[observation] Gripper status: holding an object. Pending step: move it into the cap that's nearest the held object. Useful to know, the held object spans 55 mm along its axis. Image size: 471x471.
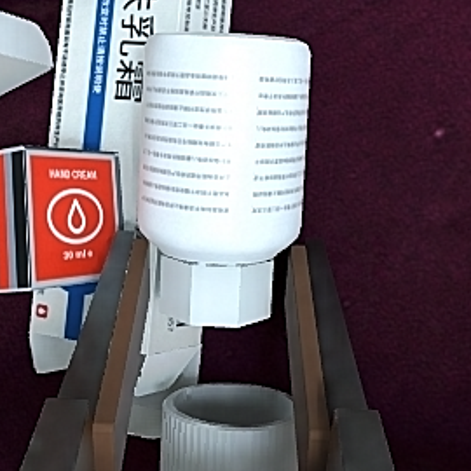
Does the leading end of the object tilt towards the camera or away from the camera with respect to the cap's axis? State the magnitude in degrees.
7° away
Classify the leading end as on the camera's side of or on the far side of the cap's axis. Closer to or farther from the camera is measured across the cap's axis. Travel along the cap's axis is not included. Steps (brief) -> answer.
Leading end at (215, 307), cap at (234, 403)
Gap along the axis ≈ 19.7 mm
Pushed straight in, it lands at (210, 405)
Its miss has a component of 3.4 px towards the camera
Scale that way ≈ 1.59 px/mm
Offset = 3.4 / 1.59 = 2.1 mm
So: camera's side
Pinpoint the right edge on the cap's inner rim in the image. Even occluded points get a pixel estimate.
(295, 406)
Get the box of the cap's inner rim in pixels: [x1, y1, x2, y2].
[172, 385, 295, 425]
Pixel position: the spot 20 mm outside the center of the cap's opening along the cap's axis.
(238, 305)
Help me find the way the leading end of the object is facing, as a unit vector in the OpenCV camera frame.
[-0.05, 1.00, 0.07]
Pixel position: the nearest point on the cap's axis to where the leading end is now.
(238, 306)
